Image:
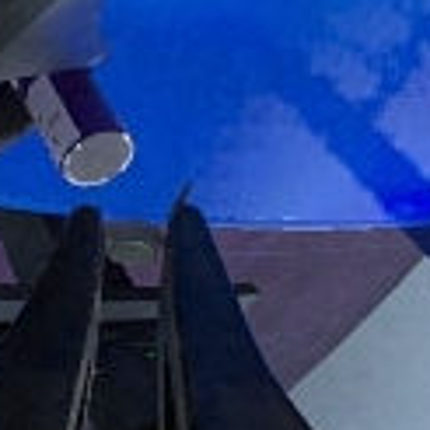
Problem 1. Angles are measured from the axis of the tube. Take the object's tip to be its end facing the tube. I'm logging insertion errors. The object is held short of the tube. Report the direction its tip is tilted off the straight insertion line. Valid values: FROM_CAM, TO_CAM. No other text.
FROM_CAM
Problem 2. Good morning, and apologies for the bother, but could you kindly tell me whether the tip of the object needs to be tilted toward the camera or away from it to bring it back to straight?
Toward
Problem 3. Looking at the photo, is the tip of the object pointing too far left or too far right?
It's pointing too far right.
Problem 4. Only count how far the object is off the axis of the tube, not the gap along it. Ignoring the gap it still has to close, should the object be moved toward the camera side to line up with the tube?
Yes
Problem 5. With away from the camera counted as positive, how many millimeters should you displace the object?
-3.7 mm
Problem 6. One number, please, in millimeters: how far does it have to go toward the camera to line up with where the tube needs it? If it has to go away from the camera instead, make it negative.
+3.7 mm
